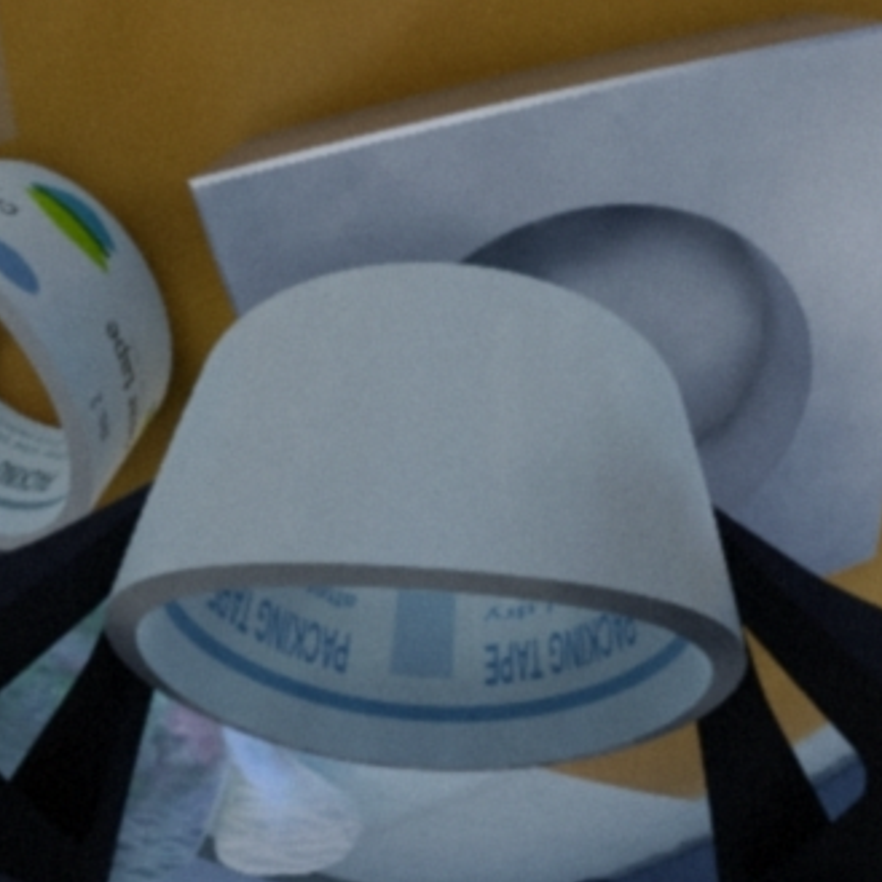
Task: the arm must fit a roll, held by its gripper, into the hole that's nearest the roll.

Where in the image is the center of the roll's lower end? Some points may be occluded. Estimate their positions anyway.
x=437, y=461
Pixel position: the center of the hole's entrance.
x=605, y=421
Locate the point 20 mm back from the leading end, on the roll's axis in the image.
x=430, y=560
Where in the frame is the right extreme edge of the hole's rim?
x=811, y=375
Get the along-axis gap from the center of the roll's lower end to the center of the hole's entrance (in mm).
14.6
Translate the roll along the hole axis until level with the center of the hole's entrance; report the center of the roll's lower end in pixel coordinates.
x=439, y=414
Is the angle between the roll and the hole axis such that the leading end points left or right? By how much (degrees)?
4° right
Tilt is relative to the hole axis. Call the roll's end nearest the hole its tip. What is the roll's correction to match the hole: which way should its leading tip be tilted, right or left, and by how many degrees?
Left, 4 degrees
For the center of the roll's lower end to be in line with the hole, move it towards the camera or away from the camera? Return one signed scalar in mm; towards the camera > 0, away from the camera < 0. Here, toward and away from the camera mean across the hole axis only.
-7.5
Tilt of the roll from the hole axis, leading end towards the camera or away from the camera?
Towards
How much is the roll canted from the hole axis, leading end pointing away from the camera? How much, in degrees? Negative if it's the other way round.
-13
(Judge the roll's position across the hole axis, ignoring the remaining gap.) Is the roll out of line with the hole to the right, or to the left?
left
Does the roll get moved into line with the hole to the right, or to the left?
right
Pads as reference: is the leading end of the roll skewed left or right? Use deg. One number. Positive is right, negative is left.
1
